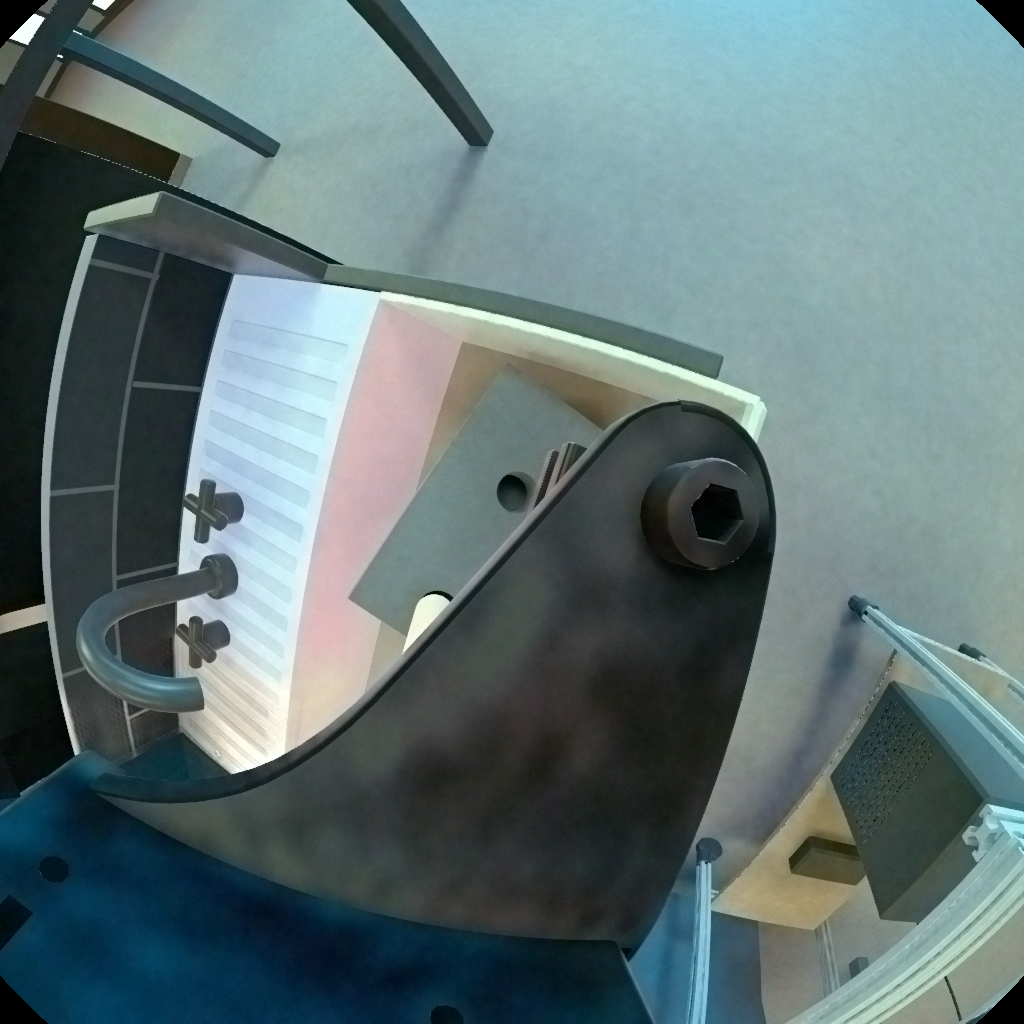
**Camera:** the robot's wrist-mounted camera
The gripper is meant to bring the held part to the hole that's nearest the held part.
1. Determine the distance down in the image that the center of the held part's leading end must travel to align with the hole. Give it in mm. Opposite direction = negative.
4.7
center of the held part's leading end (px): [434, 612]
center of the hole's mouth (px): [437, 610]
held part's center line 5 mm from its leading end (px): [434, 615]
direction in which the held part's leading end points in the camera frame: [-0.14, -0.01, 0.99]
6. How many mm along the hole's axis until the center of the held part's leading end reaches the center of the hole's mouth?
Unclear when looking along the axis: about 9 to 31 mm. A side view would help.
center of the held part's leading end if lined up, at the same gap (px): [437, 624]
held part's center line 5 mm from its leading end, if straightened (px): [434, 615]
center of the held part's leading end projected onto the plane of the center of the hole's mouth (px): [434, 600]
